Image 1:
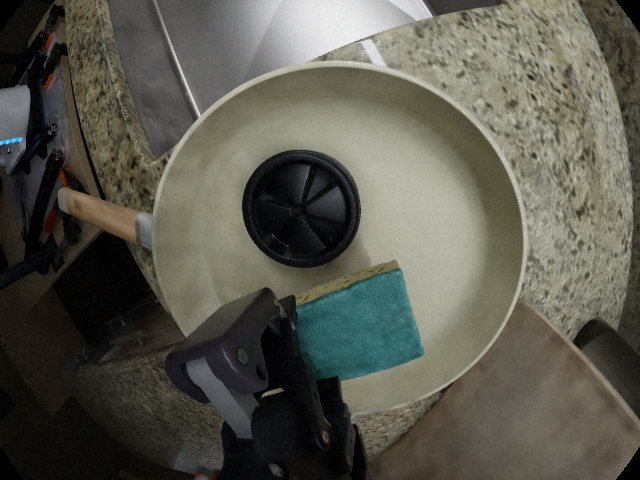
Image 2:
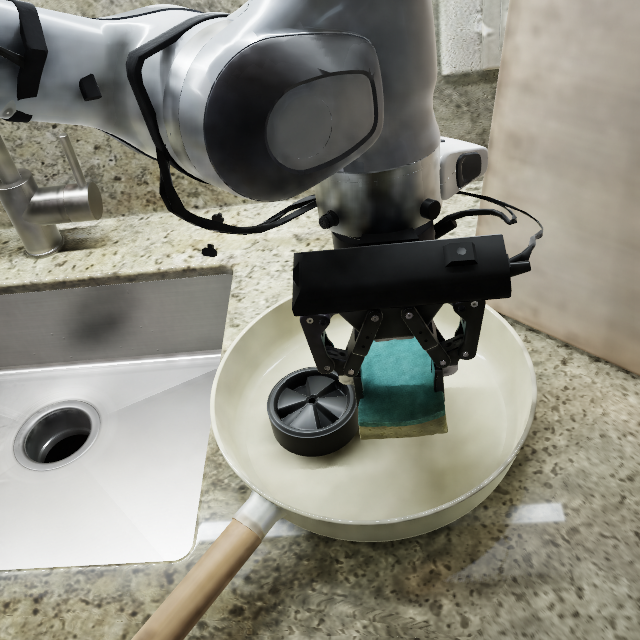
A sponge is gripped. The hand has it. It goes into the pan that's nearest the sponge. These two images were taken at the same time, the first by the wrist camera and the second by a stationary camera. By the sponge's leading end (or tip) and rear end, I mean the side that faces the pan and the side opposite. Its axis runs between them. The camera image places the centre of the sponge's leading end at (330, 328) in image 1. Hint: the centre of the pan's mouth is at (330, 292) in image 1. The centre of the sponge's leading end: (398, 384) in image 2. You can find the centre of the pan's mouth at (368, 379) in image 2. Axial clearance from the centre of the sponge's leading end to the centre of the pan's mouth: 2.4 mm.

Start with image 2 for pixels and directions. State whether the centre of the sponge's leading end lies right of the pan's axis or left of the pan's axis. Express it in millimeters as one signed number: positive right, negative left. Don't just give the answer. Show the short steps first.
Leading end at (398, 384), pan at (368, 379)
Gap along the axis ≈ 2.4 mm
Pushed straight in, it lands at (399, 386)
Its miss has a component of 29.3 px right
Scale that way ≈ 1.14 px/mm
Offset = 29.3 / 1.14 = 25.7 mm
So: 25.7

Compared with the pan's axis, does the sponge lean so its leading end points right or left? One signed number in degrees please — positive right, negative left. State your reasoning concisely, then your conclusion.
Leading end at (398, 384)
20 mm back along its center line: (397, 369)
If it were straight, that would be at (397, 369)
The difference has a component of 0.2 px left
At about 1.18 px/mm, that's 0.2 / 1.18 = 0.2 mm
Its rear end leans asin(0.2 / 20) = 1° that way, so its leading end points right
So: 1

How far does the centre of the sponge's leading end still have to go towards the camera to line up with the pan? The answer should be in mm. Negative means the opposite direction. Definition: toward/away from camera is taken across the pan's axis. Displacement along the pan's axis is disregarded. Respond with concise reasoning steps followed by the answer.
Image 2: leading end at (398, 384), pan at (368, 379)
Image 1: leading end at (330, 328), pan at (330, 292)
Let g be the gap along the axis, d the offset away from image 2's camera, and s the offset to the right in image 2
s ≈ 25.8 mm
In image 2 it looks -7.8 mm out along the axis: 0.66 g + 0.75 d - 0.02 s = -7.8
In image 1 it looks 25.4 mm out along the axis: 0.51 g - 0.48 d + 0.72 s = 25.4
Solving: g = 2.3 mm, d = -11.8 mm
So: -11.8
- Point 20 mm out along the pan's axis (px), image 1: (327, 308)
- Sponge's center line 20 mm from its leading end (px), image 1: (328, 347)
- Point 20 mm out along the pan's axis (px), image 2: (367, 363)
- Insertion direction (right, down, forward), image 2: [0.13, 0.72, 0.68]
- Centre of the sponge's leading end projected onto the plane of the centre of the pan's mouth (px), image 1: (331, 326)

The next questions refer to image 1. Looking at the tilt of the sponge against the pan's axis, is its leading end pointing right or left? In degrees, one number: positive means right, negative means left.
0
